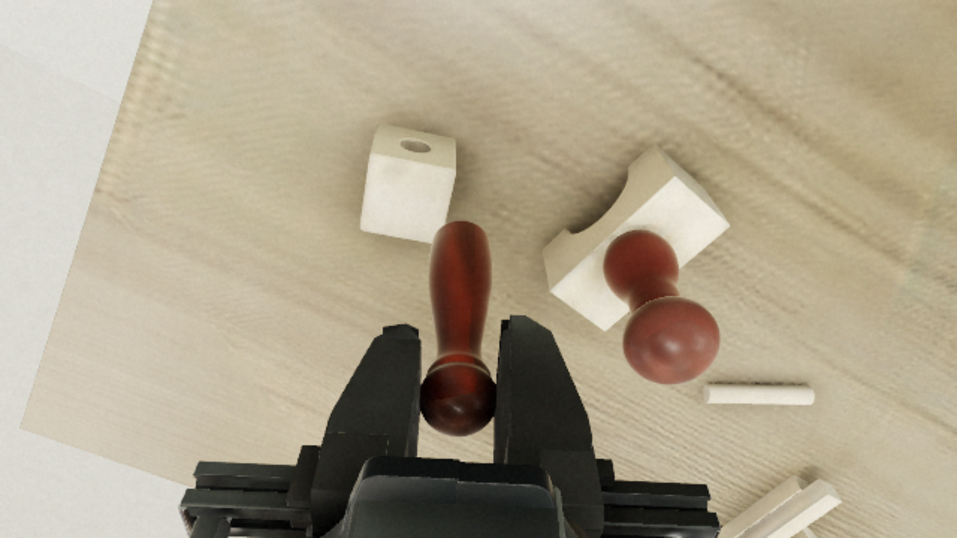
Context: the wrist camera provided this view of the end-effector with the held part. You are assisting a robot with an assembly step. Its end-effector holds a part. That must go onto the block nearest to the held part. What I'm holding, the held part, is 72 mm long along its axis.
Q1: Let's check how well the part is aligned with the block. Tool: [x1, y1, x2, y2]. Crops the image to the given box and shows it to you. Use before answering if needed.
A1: [340, 120, 640, 420]
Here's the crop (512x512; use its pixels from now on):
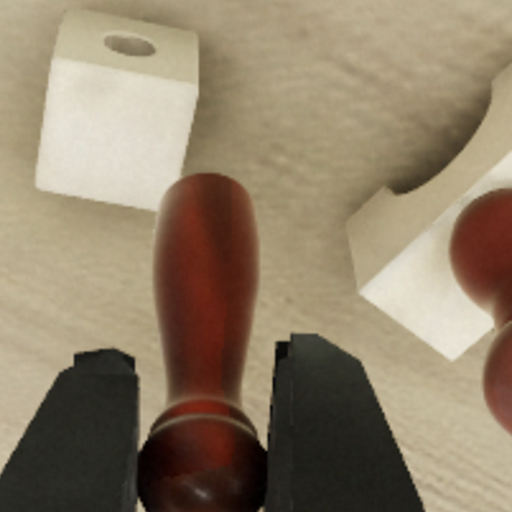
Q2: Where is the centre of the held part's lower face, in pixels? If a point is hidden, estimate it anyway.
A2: [207, 210]
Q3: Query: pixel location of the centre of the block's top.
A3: [114, 141]
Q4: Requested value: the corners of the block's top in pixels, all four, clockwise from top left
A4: [51, 58], [199, 88], [171, 216], [33, 191]
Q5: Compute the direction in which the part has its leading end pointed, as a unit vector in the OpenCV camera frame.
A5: [-0.01, -0.61, 0.79]
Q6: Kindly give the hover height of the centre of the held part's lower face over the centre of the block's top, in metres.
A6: 0.0198 m
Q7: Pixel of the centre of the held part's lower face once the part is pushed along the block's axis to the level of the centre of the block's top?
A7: [208, 161]
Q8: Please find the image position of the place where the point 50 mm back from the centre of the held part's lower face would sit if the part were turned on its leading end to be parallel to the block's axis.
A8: [201, 382]
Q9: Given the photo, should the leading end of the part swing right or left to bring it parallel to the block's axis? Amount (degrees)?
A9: right, 1°
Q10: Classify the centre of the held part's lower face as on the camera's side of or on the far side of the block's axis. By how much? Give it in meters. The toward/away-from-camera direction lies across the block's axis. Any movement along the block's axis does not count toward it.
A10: far side, 0.0020 m
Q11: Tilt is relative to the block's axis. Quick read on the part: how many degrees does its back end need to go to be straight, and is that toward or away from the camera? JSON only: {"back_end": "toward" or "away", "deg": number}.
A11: {"back_end": "toward", "deg": 5}
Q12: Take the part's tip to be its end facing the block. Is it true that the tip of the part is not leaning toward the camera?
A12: No
